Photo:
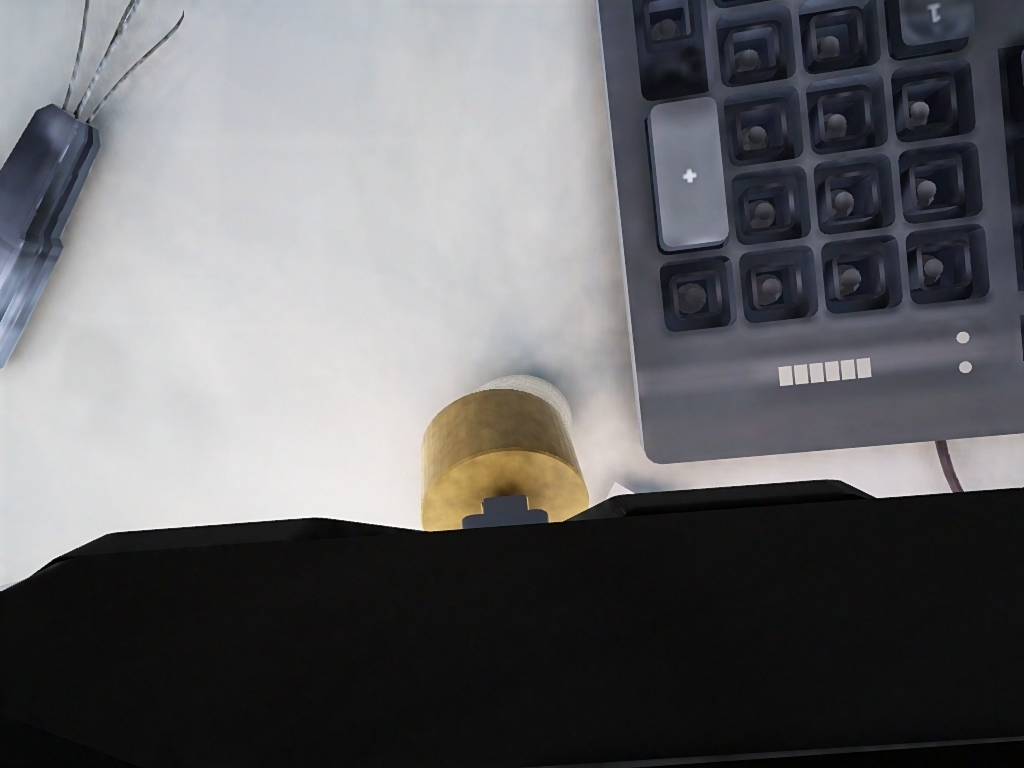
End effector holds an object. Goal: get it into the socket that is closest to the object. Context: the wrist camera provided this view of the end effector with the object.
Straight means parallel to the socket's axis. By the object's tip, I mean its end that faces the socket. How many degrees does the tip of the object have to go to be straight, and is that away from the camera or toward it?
8.7°, away from the camera
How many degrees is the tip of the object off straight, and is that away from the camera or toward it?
8.7°, toward the camera
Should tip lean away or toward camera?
away
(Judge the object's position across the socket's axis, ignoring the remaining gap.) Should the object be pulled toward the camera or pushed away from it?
pushed
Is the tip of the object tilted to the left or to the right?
The tip is tilted to the right.
